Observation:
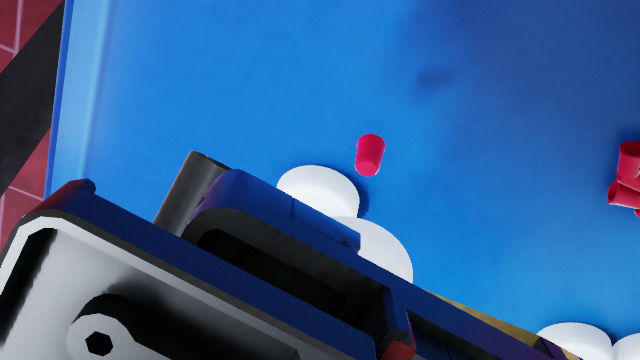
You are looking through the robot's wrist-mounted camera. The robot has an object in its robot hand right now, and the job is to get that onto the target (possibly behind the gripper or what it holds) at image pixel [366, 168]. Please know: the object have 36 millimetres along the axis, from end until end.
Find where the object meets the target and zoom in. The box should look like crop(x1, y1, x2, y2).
crop(220, 70, 510, 360)
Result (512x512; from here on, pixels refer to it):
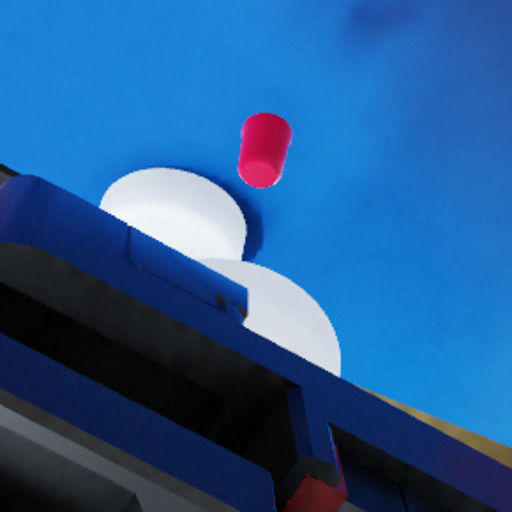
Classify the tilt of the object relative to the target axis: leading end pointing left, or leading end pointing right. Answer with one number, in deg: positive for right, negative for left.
0
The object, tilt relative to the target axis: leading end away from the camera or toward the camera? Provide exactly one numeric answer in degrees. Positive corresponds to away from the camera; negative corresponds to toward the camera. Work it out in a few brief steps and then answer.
Leading end at [222, 355]
10 mm back along its center line: [213, 402]
If it were straight, that would be at [210, 414]
The difference has a component of 10.6 px toward the camera
At about 4.48 px/mm, that's 10.6 / 4.48 = 2.4 mm
Its rear end leans asin(2.4 / 10) = 14° that way, so its leading end points away from the camera
Answer: 14
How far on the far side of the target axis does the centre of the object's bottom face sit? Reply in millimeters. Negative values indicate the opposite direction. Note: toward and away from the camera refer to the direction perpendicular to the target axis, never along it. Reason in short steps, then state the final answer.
Leading end at [222, 355], target at [258, 174]
Gap along the axis ≈ 38.7 mm
Pushed straight on, it lands at [259, 164]
Its miss has a component of 10.2 px toward the camera
Scale that way ≈ 4.55 px/mm
Offset = 10.2 / 4.55 = 2.2 mm
Answer: -2.2
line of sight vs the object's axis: 39°
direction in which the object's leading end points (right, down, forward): [0.15, -0.51, 0.85]
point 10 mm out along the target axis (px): [250, 218]
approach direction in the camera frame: [0.18, -0.69, 0.70]
